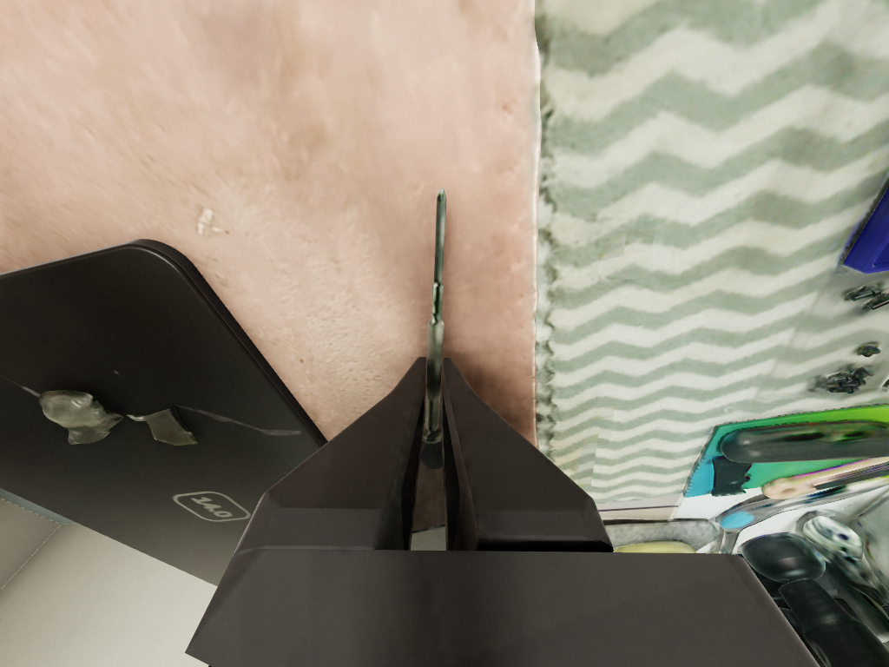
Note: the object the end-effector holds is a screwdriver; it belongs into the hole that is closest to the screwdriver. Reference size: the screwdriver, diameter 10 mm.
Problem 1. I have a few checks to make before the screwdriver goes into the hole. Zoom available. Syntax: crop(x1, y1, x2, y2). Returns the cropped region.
crop(370, 370, 520, 520)
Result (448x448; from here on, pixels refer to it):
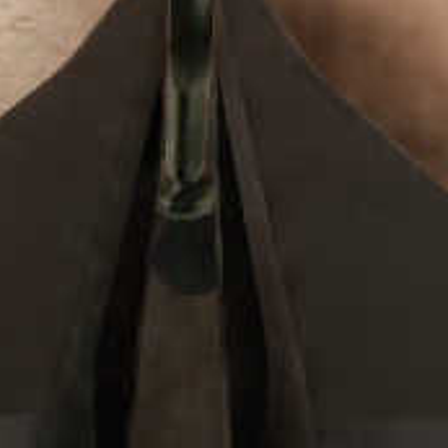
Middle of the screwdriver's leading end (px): (183, 196)
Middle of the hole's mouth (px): (195, 253)
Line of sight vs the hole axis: 32.2°
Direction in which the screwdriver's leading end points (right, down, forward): [-0.05, 0.86, 0.52]
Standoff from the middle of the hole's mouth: 2 mm
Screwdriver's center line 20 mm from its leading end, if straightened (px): (166, 111)
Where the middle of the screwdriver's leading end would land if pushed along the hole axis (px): (185, 205)

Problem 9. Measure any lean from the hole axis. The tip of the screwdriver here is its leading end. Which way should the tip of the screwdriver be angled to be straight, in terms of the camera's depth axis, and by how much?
Away from the camera, 3.7°

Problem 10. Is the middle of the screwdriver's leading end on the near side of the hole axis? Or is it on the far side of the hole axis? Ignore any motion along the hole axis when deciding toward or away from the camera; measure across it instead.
Far side

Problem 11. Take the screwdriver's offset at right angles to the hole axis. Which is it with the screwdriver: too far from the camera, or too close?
Too far from the camera, 8 mm.

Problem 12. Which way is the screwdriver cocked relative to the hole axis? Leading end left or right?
Left

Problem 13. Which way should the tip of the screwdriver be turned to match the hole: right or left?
Right
